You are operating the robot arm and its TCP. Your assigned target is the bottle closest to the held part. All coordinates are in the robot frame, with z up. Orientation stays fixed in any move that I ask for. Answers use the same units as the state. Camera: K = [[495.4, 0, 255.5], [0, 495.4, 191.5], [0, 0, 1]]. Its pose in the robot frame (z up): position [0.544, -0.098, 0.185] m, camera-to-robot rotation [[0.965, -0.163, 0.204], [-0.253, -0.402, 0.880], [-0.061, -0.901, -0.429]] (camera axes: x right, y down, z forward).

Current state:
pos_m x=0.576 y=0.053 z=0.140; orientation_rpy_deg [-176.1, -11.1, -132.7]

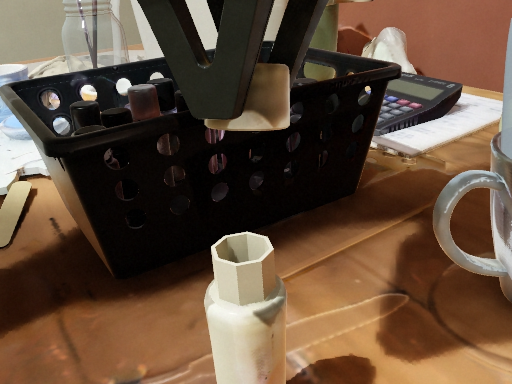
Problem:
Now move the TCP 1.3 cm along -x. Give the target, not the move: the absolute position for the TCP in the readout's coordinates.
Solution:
x=0.563 y=0.053 z=0.140
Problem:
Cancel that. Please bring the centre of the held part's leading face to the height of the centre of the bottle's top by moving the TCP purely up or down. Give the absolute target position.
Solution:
x=0.576 y=0.053 z=0.096
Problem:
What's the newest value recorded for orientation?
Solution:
[-176.1, -11.1, -132.7]
